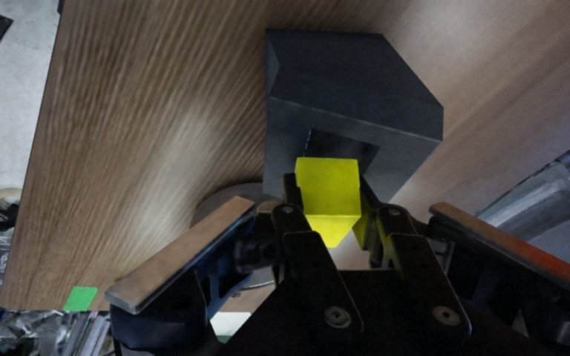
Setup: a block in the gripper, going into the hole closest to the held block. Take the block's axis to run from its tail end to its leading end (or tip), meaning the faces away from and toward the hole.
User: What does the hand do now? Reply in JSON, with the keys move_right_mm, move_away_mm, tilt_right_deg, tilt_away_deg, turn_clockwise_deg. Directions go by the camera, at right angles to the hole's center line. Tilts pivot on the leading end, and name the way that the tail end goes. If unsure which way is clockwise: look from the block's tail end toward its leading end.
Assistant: {"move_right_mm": 5.9, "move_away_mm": -0.4, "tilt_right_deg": -14, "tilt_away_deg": -4, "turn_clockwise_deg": 1}

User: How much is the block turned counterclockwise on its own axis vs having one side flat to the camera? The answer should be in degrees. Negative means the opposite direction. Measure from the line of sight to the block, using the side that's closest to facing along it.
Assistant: -10

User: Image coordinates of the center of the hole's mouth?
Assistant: (331, 170)

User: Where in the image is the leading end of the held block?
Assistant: (318, 183)

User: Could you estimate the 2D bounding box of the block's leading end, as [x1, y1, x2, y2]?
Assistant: [288, 156, 357, 202]

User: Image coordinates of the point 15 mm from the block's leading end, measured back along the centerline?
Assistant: (319, 208)

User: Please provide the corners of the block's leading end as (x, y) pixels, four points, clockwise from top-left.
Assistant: (296, 156), (357, 158), (333, 202), (288, 201)

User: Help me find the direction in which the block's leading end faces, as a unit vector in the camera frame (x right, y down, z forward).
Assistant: [0.00, -0.90, 0.43]

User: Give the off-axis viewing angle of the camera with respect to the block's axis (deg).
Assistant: 66

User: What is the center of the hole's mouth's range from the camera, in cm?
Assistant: 19.4 cm

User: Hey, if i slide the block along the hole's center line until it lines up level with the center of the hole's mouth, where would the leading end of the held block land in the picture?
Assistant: (321, 168)

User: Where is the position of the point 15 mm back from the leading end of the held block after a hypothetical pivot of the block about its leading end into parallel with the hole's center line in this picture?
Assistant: (312, 206)
